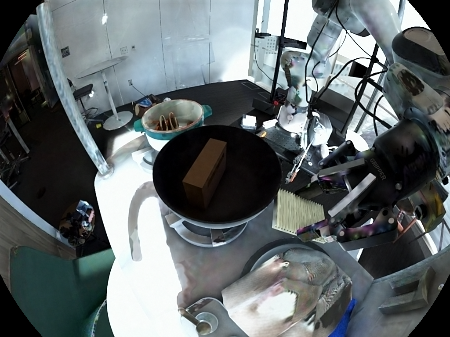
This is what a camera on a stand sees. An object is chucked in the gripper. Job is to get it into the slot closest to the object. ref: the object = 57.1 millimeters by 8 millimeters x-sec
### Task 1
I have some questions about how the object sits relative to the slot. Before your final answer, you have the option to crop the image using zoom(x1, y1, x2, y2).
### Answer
zoom(130, 70, 390, 330)
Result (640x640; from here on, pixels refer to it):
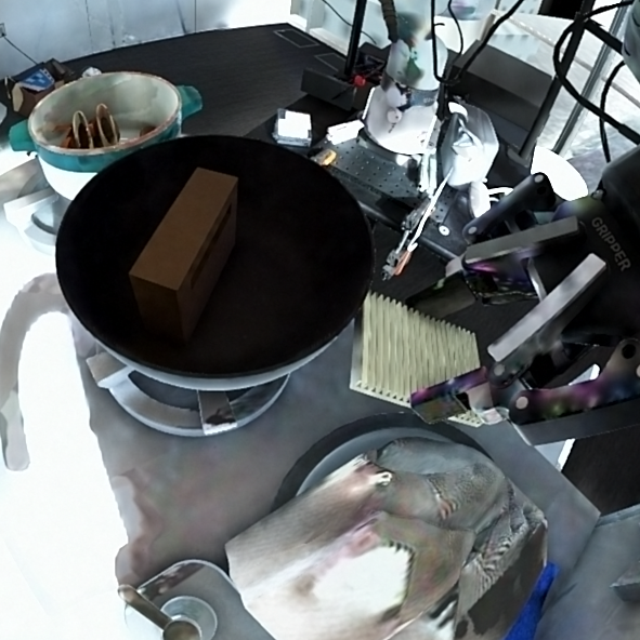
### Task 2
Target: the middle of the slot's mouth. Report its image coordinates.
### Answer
(212, 244)
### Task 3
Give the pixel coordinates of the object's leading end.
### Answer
(357, 333)
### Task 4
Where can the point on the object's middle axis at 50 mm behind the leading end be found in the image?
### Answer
(438, 363)
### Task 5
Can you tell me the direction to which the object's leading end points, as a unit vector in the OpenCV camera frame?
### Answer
[-0.92, -0.38, -0.03]
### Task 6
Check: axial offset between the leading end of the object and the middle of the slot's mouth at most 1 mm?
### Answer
no
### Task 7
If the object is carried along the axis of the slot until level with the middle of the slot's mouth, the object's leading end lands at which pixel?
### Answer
(188, 281)
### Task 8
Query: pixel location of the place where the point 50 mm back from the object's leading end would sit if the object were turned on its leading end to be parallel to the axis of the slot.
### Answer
(451, 360)
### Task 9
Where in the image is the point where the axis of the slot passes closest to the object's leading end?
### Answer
(364, 289)
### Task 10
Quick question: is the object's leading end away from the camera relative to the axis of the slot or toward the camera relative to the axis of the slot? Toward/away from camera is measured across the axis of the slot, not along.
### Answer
toward
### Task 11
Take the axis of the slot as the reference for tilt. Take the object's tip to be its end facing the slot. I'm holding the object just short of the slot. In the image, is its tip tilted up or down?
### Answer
Up
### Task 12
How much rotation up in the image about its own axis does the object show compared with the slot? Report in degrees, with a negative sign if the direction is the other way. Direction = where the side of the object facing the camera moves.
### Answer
10
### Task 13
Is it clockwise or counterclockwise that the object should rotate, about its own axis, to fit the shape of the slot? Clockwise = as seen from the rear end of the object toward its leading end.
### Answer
counterclockwise
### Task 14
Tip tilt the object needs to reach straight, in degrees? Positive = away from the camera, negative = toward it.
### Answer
+14°
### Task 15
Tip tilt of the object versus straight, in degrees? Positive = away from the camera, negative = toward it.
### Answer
-14°
